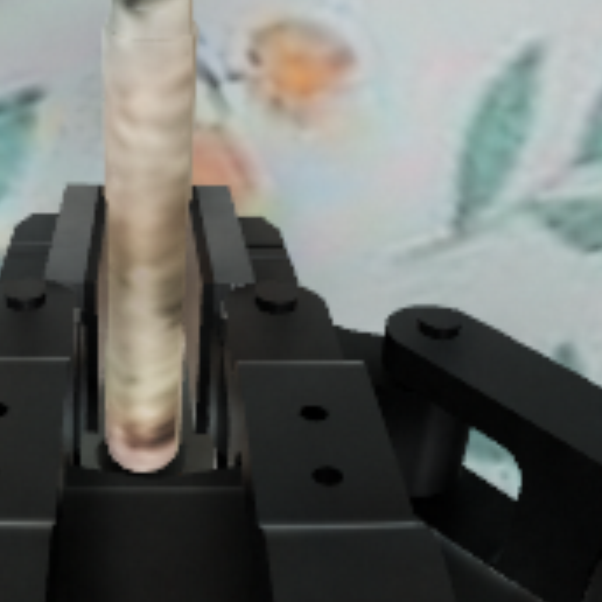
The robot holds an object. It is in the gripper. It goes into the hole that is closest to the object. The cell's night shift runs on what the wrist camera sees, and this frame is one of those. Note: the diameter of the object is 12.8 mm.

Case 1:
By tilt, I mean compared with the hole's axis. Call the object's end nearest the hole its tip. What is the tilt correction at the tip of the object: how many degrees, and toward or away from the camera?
9° toward the camera
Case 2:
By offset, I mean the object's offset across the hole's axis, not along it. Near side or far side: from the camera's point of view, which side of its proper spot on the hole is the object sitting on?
Near side
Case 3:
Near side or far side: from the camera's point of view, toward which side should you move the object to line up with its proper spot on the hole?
Far side
